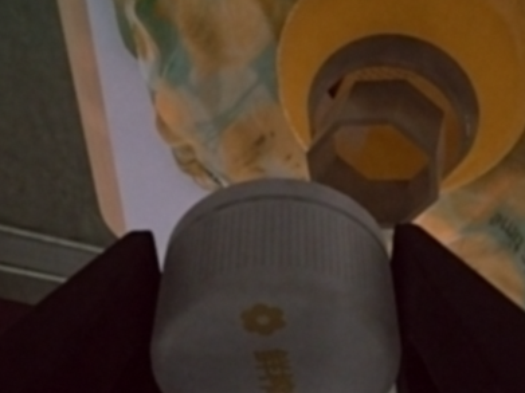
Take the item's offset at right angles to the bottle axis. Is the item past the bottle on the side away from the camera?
No

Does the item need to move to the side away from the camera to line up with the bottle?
Yes

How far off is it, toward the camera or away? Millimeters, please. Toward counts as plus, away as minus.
+4.6 mm

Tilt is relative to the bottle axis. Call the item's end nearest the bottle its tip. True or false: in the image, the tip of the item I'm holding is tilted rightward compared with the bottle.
False

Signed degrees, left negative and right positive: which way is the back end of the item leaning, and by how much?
+15°

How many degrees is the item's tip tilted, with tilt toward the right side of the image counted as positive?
-15°

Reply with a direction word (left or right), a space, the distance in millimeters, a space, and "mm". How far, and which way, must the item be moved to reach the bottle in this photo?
right 8.9 mm

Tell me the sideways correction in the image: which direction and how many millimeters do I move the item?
Right, 8.9 mm
